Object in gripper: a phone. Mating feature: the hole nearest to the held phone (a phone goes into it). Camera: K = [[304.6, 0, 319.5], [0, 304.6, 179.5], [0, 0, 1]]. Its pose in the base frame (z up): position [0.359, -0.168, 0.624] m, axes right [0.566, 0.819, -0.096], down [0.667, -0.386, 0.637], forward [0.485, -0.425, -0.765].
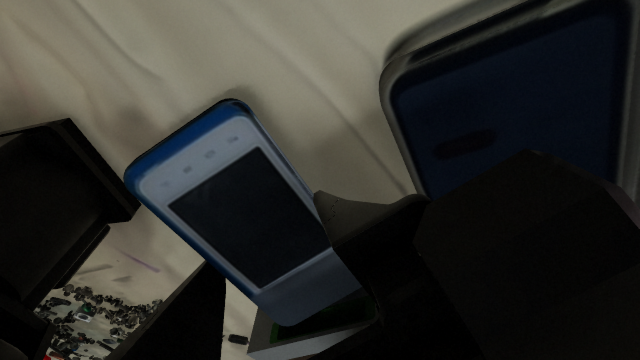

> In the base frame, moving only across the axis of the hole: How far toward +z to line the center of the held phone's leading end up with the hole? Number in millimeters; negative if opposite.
8.5
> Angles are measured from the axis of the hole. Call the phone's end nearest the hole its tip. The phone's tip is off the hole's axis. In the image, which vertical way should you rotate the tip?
Up
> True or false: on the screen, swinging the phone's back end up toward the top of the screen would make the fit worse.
True
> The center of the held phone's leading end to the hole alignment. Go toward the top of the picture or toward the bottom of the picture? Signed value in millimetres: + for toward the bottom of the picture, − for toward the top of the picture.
12.1
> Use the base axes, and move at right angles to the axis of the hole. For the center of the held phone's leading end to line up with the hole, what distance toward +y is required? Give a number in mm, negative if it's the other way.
-8.7
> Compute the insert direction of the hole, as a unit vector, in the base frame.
[1.00, 0.00, 0.00]
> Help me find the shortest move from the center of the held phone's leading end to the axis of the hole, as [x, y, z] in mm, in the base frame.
[0.0, -8.7, 8.5]
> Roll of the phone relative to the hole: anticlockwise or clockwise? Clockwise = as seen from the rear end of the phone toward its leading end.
anticlockwise
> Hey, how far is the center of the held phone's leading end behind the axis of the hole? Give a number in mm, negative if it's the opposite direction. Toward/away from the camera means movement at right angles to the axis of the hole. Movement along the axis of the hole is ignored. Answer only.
-1.1
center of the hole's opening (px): (318, 320)
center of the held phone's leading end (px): (327, 300)
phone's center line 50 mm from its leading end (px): (279, 247)
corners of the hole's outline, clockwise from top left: (279, 321), (364, 298), (365, 318), (276, 340)
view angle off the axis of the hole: 44 degrees
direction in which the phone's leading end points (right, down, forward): [0.51, 0.73, 0.45]
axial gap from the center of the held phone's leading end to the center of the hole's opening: 4.7 mm
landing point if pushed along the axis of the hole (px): (331, 303)
